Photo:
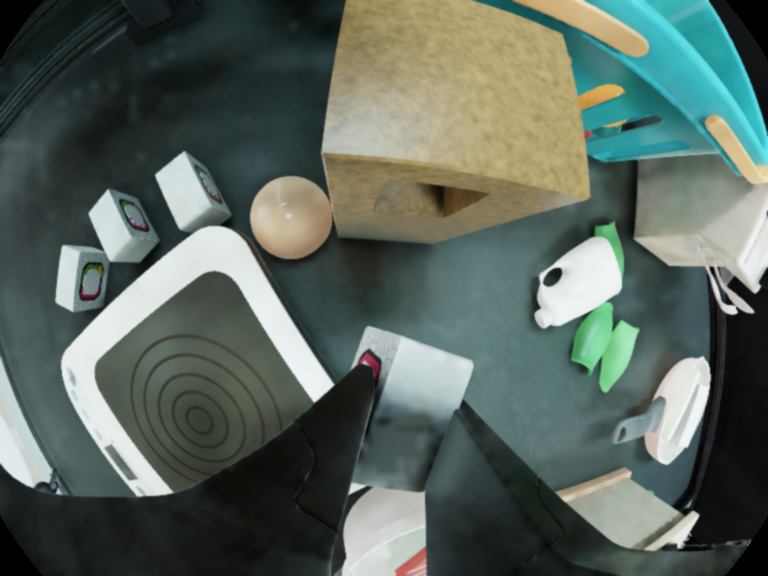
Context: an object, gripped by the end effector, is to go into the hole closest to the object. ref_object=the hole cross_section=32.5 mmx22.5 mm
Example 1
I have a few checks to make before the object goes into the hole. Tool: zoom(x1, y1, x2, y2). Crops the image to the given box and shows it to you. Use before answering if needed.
zoom(190, 90, 590, 490)
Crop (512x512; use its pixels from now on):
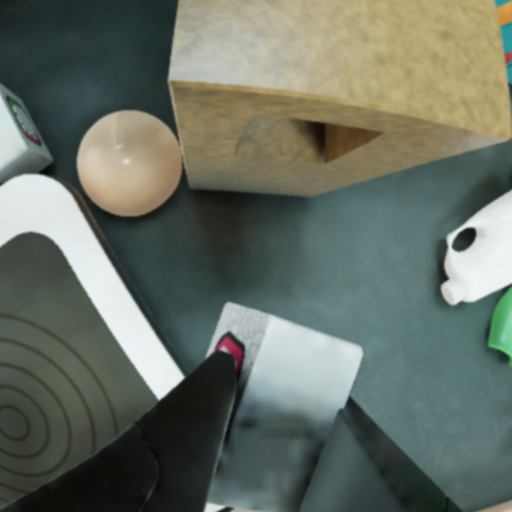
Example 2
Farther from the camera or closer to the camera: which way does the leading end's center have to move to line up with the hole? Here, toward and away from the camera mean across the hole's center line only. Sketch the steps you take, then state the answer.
Leading end at (288, 322), hole at (297, 144)
Gap along the axis ≈ 35.6 mm
Pushed straight in, it lands at (298, 150)
Its miss has a component of 6.0 px farther from the camera
Scale that way ≈ 1.12 px/mm
Offset = 6.0 / 1.12 = 5.4 mm
=> Closer
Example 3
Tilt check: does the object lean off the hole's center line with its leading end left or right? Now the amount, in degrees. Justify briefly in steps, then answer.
Leading end at (288, 322)
30 mm back along its center line: (239, 452)
If it were straight, that would be at (277, 447)
The difference has a component of 35.8 px left
At about 4.55 px/mm, that's 35.8 / 4.55 = 7.9 mm
Its back end leans asin(7.9 / 30) = 15° that way, so its leading end points right
=> Right, 15°
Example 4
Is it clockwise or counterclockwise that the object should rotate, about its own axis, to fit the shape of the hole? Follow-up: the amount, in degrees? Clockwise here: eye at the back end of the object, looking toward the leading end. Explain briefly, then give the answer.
Across its leading end, its midline runs from (244, 306) to (327, 335)
Matched to the hole, that would run from (243, 306) to (330, 336)
So it's rolled about 9° clockwise
=> Counterclockwise, 9°
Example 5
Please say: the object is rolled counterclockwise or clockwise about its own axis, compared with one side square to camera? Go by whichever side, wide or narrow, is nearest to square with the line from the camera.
Clockwise
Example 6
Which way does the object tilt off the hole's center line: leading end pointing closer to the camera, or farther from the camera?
Farther
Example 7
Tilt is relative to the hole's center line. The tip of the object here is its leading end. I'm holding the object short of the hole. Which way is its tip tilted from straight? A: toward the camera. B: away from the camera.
B
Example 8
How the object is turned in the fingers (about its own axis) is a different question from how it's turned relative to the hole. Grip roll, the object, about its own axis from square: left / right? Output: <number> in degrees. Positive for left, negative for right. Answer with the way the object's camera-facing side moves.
-10
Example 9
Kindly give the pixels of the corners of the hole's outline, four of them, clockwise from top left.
(250, 114), (388, 132), (326, 164), (231, 155)
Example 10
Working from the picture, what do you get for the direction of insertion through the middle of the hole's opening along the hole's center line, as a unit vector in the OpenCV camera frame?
[0.06, -1.00, -0.05]
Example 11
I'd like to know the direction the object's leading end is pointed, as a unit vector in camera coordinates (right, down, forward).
[0.34, -0.93, 0.14]
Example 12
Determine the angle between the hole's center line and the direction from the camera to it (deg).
77°
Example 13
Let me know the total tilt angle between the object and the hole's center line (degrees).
20°
